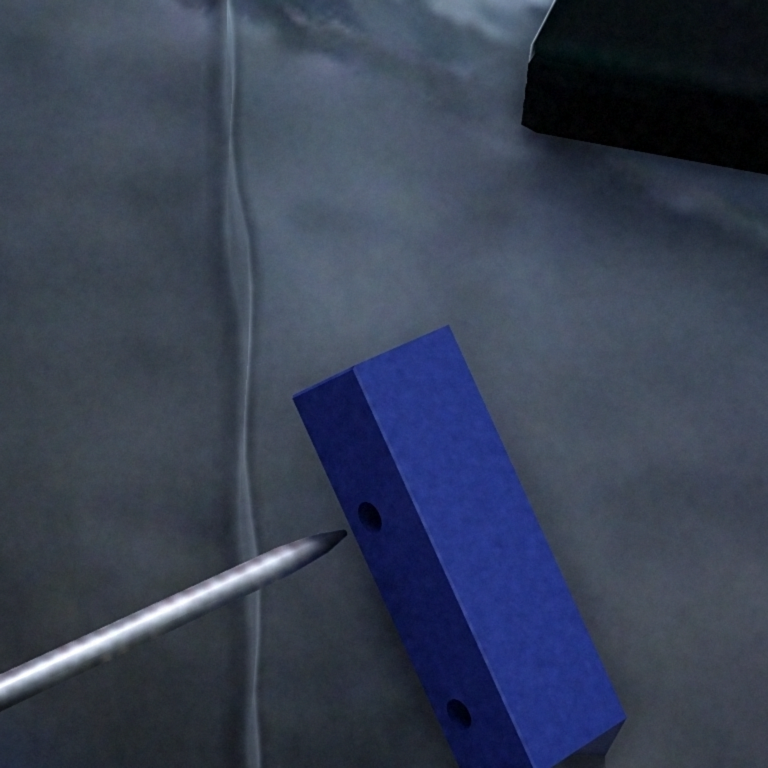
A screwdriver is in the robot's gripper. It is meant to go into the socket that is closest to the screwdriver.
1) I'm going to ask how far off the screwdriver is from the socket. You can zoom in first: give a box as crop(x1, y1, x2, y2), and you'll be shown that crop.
crop(220, 470, 410, 660)
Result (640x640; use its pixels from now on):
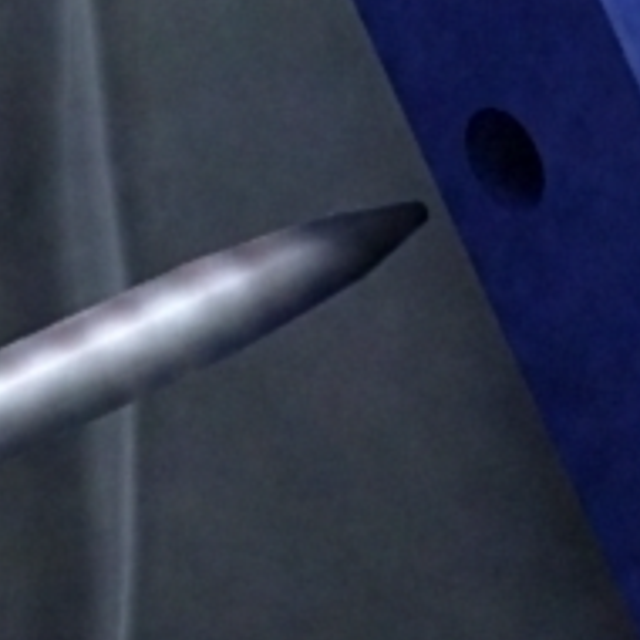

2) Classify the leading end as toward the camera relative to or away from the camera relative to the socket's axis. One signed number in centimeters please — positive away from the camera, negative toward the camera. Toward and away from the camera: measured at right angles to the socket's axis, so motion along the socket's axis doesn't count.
0.16

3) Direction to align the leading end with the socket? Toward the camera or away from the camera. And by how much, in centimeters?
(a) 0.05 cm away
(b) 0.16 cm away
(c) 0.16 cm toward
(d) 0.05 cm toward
c

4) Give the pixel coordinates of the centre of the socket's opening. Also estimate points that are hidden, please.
(504, 160)

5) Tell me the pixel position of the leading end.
(420, 211)

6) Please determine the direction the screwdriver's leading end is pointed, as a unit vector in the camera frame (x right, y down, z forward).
[0.72, -0.30, 0.63]

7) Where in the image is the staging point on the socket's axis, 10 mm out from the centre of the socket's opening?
(379, 223)

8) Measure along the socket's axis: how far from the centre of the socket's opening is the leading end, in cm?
0.59 cm

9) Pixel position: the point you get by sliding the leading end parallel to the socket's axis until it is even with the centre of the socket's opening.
(493, 174)
